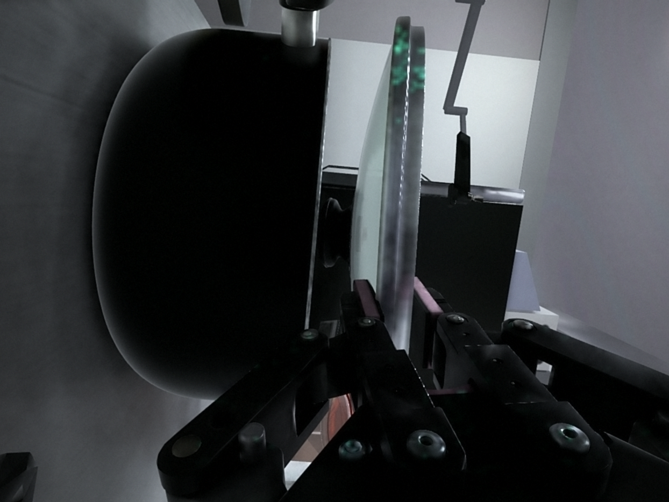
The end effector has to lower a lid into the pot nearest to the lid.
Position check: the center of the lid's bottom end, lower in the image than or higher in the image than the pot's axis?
Lower
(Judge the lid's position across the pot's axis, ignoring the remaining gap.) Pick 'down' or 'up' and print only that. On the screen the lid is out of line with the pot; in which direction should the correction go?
up
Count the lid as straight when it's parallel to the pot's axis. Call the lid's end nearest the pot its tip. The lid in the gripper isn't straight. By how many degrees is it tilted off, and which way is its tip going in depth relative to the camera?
12°, tip away from the camera
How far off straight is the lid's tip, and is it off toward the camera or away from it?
12°, away from the camera
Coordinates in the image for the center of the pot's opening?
(313, 229)
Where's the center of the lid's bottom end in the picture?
(318, 232)
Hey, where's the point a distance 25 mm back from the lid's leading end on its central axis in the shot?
(354, 234)
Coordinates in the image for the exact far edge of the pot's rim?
(311, 229)
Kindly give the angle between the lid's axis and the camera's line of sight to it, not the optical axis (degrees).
79
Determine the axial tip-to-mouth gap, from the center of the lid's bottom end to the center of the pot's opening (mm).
3.3
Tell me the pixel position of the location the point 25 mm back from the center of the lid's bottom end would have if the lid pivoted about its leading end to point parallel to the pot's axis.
(354, 235)
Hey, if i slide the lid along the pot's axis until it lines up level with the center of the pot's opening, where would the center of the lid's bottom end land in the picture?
(313, 232)
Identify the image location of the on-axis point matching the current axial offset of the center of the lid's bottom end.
(317, 229)
